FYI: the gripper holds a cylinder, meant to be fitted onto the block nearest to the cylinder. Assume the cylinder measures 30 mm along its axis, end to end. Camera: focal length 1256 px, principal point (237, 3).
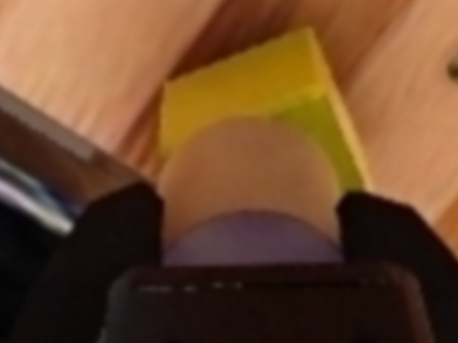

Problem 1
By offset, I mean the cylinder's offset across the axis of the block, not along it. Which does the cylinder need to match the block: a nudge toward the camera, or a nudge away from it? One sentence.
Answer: It needs a nudge away from the camera.

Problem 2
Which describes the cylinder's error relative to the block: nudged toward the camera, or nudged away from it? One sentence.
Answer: It's nudged toward the camera.

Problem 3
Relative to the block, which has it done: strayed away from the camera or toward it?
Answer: toward

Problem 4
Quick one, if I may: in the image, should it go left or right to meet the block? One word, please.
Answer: right
